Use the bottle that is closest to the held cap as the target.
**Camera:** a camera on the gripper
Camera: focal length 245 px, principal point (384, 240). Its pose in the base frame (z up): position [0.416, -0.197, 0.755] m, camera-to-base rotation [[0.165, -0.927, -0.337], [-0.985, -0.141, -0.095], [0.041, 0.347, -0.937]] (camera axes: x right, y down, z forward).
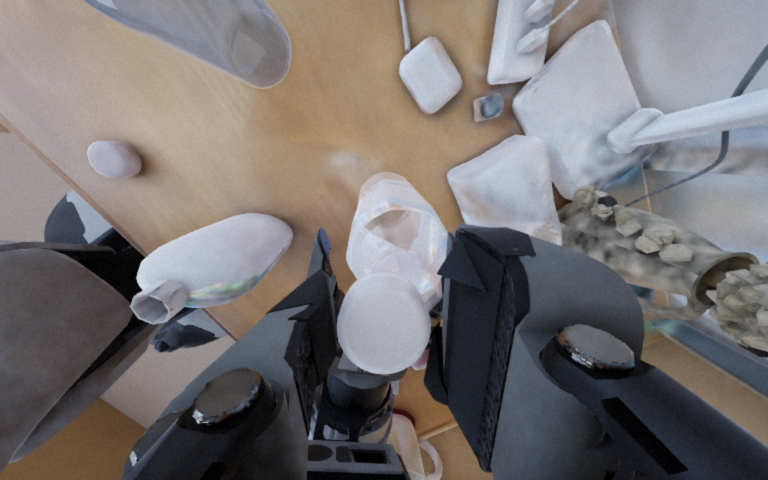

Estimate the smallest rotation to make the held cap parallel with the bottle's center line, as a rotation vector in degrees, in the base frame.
[4, -17, 0]
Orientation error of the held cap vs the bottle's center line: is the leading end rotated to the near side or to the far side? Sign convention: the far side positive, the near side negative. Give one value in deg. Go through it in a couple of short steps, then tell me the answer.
Leading end at (382, 310)
10 mm back along its center line: (383, 320)
If it were straight, that would be at (384, 329)
The difference has a component of 7.5 px to the near side
At about 2.48 px/mm, that's 7.5 / 2.48 = 3.0 mm
Its tail end leans asin(3.0 / 10) = 17° that way, so its leading end points to the far side
=> +17
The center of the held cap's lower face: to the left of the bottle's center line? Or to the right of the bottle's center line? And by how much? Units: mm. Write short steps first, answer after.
Leading end at (382, 310), bottle at (414, 292)
Gap along the axis ≈ 10.7 mm
Pushed straight on, it lands at (381, 294)
Its miss has a component of 32.4 px left
Scale that way ≈ 2.43 px/mm
Offset = 32.4 / 2.43 = 13.3 mm
=> 13.3 mm left
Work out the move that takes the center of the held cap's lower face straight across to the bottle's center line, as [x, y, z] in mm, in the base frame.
[3.0, -13.1, 0.0]
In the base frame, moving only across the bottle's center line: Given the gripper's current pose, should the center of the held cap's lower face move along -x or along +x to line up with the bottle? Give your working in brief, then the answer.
Move right ≈ 13.3 mm, along [0.33, -0.94, 0.00]
Move to the far side ≈ 1.5 mm, along [-0.94, -0.33, 0.00]
x: 13.3 × 0.33 + 1.5 × -0.94 = 3.0 mm
=> +x
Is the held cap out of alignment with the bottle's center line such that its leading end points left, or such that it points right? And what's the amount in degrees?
2° left
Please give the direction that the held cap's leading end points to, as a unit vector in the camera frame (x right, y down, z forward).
[-0.03, -0.05, 1.00]
